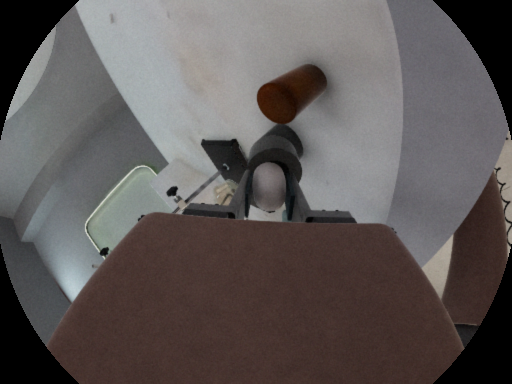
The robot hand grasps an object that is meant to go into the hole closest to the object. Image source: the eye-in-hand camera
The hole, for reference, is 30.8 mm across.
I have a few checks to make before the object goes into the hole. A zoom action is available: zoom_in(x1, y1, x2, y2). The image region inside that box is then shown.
zoom_in(220, 130, 320, 230)
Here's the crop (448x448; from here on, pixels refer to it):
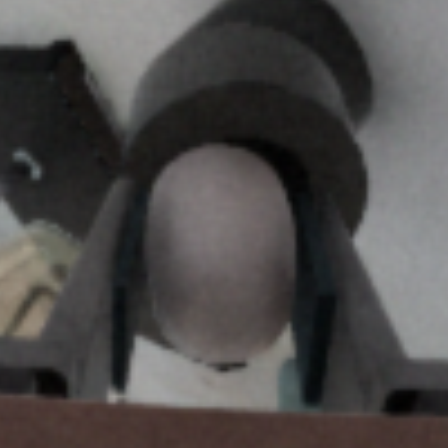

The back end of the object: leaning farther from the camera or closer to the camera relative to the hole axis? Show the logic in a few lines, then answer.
If it were straight, the object would be seen about 32° from end-on
It's seen about 25° from end-on
Its back end leans 32 - 25 = 7° closer to the camera, so its leading end points farther from the camera
Answer: Closer

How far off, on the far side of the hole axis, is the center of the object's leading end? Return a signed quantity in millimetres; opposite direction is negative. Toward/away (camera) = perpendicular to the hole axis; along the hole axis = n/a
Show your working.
Leading end at [218, 208], hole at [243, 199]
Gap along the axis ≈ 4.3 mm
Pushed straight in, it lands at [217, 197]
Its miss has a component of 2.8 px closer to the camera
Scale that way ≈ 3.86 px/mm
Offset = 2.8 / 3.86 = 0.7 mm
Answer: -0.7
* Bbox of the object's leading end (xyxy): [149, 144, 286, 268]
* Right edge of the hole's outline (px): [313, 195]
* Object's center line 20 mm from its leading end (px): [220, 251]
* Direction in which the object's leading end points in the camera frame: [0.04, -0.49, 0.87]
